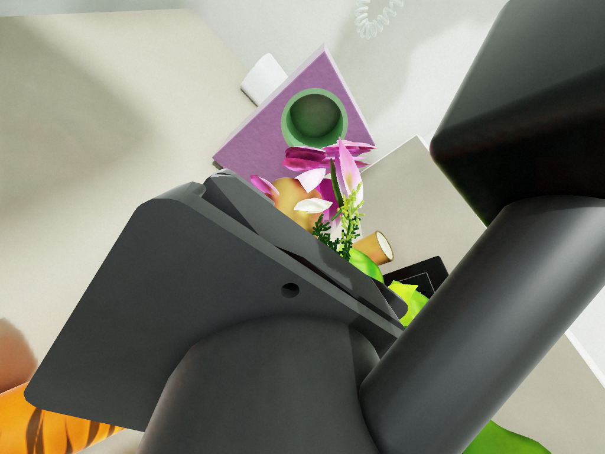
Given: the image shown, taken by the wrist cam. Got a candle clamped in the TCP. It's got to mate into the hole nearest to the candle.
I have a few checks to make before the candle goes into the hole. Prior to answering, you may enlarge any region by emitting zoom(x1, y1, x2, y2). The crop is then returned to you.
zoom(200, 90, 410, 300)
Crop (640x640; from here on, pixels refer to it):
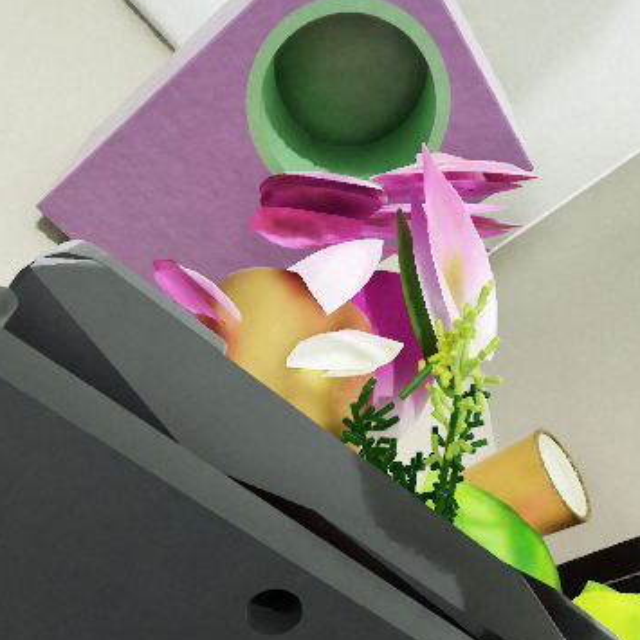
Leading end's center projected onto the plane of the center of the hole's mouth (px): (313,207)
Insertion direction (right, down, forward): [0.07, -0.72, 0.69]
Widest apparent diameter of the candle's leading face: 187 px
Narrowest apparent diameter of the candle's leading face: 115 px
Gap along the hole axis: 66.5 mm

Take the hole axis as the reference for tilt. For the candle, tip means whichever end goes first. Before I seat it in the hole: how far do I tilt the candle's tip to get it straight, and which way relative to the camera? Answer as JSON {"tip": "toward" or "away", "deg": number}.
{"tip": "away", "deg": 11}

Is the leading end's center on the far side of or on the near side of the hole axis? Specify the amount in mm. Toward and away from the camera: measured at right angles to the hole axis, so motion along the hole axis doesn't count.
Far side, 30.1 mm

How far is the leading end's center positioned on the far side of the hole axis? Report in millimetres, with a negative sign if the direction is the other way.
30.1
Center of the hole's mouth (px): (346,113)
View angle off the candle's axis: 52°
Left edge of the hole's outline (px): (259,102)
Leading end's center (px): (295,336)
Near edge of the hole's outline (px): (359,12)
